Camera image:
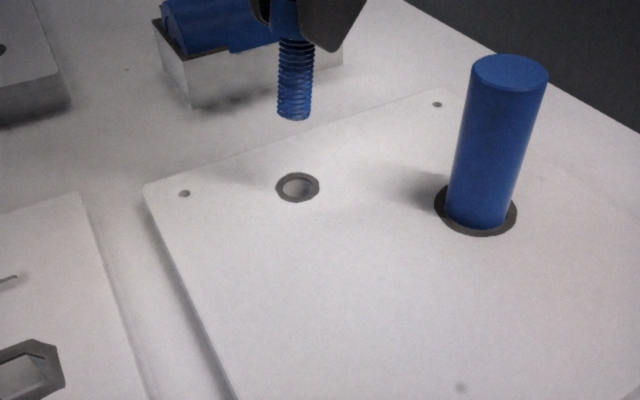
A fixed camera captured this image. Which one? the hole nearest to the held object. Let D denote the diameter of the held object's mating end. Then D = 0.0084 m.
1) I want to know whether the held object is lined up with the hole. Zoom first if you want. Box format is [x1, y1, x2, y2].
[170, 30, 420, 280]
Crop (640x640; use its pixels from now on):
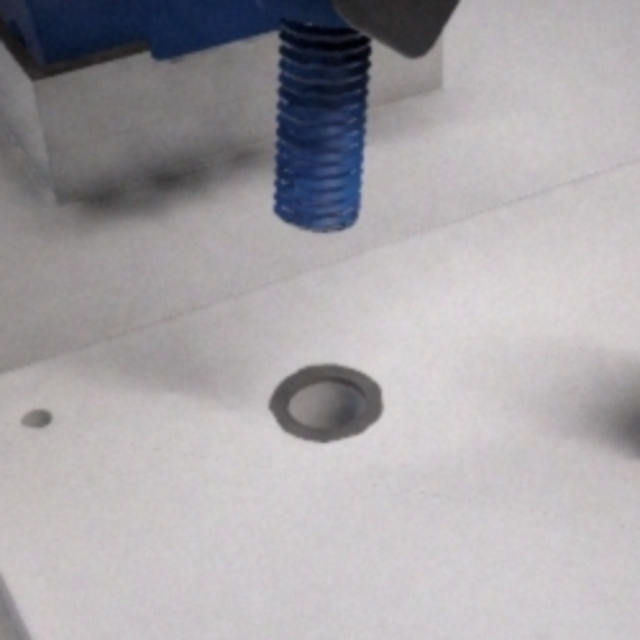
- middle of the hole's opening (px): (326, 401)
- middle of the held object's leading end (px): (316, 215)
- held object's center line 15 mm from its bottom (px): (326, 62)
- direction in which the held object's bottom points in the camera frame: [-0.09, 0.81, 0.57]
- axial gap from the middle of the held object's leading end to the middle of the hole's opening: 26.4 mm
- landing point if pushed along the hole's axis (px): (328, 419)
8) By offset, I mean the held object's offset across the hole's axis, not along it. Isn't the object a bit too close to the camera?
Yes
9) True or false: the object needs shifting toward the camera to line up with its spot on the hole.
False
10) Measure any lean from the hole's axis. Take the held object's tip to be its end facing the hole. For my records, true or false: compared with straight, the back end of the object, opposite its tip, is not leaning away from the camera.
False
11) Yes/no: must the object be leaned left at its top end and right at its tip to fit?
yes
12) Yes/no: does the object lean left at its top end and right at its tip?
no
